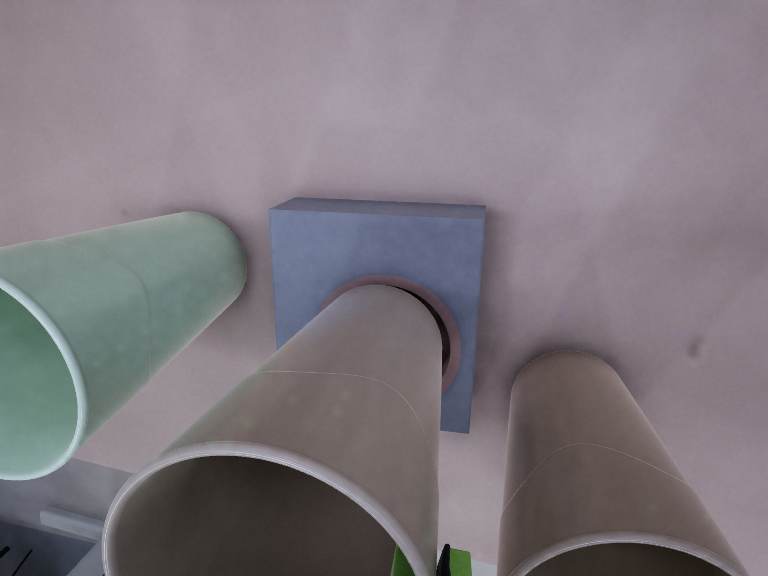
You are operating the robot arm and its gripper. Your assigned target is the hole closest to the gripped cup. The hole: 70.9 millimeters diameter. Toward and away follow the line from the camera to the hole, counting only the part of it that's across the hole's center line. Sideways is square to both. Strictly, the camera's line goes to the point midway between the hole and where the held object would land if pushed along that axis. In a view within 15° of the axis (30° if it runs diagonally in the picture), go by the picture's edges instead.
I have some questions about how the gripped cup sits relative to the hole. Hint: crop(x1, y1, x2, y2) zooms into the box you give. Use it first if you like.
crop(80, 136, 520, 576)
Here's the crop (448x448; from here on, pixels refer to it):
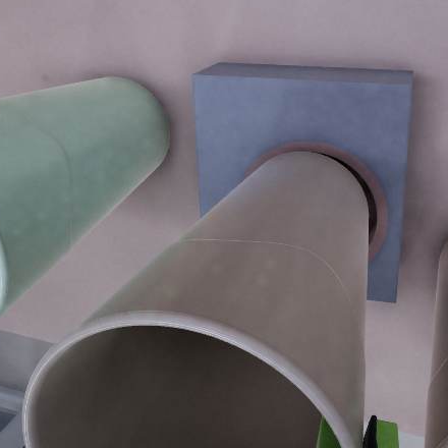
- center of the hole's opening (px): [310, 214]
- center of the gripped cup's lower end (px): [305, 210]
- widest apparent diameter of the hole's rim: 132 px
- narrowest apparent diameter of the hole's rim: 117 px
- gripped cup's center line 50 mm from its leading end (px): [283, 256]
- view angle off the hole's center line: 27°
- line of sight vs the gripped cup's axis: 27°
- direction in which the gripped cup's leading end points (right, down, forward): [0.19, -0.31, 0.93]
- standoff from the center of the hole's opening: 5.3 mm
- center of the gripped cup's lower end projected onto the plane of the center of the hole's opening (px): [307, 206]
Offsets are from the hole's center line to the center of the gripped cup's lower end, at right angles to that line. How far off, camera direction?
3.5 mm too close to the camera.
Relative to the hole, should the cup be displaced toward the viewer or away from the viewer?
Away from the viewer
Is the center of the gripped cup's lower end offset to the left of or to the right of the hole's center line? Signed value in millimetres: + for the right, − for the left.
-3.3
